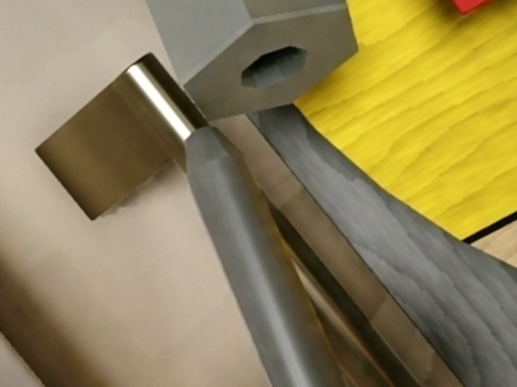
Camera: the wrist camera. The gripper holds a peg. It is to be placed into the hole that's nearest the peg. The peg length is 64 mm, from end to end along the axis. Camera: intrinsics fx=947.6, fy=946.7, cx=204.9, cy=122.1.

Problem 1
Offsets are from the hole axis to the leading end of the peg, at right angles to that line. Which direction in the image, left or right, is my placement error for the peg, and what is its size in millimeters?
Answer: Left, 10.6 mm
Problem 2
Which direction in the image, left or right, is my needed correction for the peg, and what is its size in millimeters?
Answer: Right, 10.6 mm
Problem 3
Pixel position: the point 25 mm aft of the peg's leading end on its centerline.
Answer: [287, 336]
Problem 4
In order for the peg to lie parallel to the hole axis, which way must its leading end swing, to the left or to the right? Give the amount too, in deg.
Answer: Right, 1°
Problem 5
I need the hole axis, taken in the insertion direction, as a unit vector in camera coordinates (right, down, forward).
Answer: [-0.35, -0.84, 0.41]
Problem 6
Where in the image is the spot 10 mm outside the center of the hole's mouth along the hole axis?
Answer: [309, 144]
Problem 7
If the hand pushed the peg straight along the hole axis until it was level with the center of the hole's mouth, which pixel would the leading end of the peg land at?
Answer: [194, 119]
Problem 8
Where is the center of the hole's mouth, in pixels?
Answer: [274, 68]
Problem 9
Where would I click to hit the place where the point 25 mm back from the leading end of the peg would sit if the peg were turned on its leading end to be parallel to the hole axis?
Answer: [283, 337]
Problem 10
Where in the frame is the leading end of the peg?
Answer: [200, 134]
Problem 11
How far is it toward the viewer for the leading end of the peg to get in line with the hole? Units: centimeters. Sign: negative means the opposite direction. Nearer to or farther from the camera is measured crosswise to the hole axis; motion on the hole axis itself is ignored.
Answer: +0.42
